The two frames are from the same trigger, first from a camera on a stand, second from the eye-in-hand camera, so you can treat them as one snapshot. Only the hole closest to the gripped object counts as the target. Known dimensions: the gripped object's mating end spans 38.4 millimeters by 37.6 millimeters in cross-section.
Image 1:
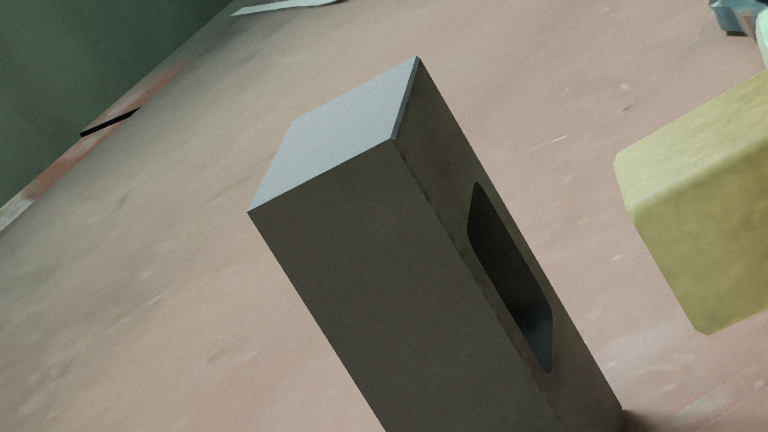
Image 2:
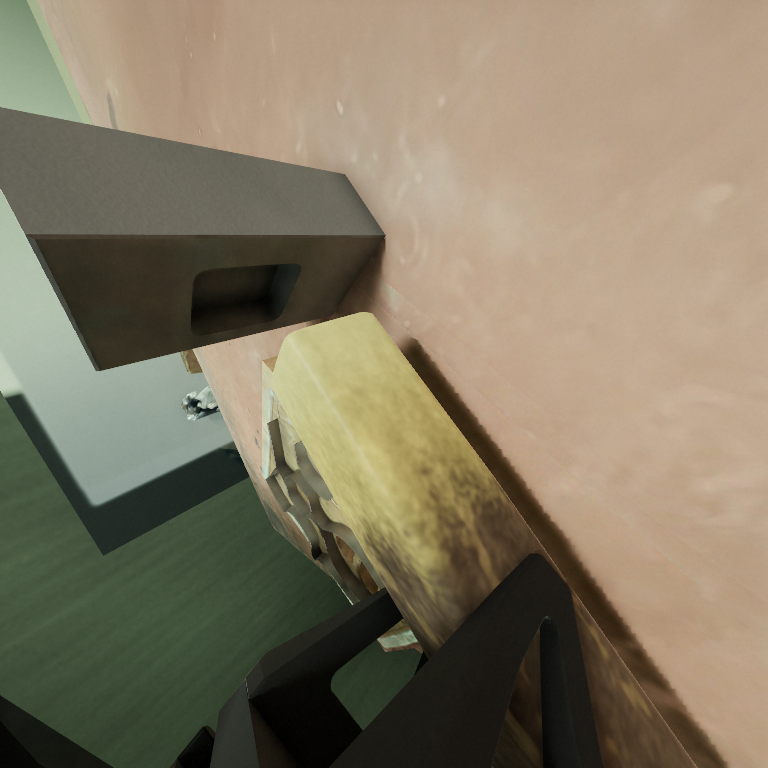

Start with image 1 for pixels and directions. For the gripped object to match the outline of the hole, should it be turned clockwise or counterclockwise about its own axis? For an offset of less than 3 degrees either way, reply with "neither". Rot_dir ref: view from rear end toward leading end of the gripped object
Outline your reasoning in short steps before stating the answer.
Across its leading end, its midline runs from [615, 184] to [688, 308]
Matched to the hole, that would run from [614, 182] to [689, 311]
So it's rolled about 4° counterclockwise
=> Clockwise
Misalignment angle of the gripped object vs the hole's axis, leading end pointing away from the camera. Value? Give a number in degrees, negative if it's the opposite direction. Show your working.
If it were straight, the gripped object would be seen about 82° from end-on
It's seen about 85° from end-on
Its rear end leans 85 - 82 = 3° away from the camera, so its leading end points toward the camera
=> -3
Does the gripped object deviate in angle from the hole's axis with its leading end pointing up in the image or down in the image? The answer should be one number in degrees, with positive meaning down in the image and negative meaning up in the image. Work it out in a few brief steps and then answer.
Leading end at [652, 247]
20 mm back along its center line: [731, 206]
If it were straight, that would be at [733, 209]
The difference has a component of 3.2 px up in the image
At about 4.45 px/mm, that's 3.2 / 4.45 = 0.7 mm
Its rear end leans asin(0.7 / 20) = 2° that way, so its leading end points down in the image
=> 2
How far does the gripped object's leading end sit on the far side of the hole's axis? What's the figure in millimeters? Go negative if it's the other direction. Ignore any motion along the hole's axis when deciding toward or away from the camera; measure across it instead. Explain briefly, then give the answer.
Image 1: leading end at [652, 247], hole at [512, 275]
Image 2: leading end at [317, 345], hole at [247, 300]
Let g be the gap along the axis, d the offset away from image 1's camera, and s the offset downward in image 1
s ≈ 7.9 mm
In image 1 it looks 31.7 mm out along the axis: 0.98 g + 0.22 d = 31.7
In image 2 it looks 14.2 mm across the axis (right is positive): 0.74 d + 0.67 s = 14.2
Solving: g = 29.6 mm, d = 12.0 mm
=> 12.0
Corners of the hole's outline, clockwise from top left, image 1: [475, 174], [553, 308], [551, 383], [465, 237]
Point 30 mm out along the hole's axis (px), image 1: [631, 218]
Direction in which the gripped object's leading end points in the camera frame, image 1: [-0.86, 0.46, 0.22]
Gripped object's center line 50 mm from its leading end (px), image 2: [389, 456]
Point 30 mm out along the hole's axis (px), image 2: [285, 365]
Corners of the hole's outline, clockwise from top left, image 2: [192, 270], [305, 262], [279, 319], [190, 338]
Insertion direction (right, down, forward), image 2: [-0.53, -0.84, 0.08]
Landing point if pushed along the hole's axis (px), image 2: [279, 283]
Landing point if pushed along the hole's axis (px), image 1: [536, 301]
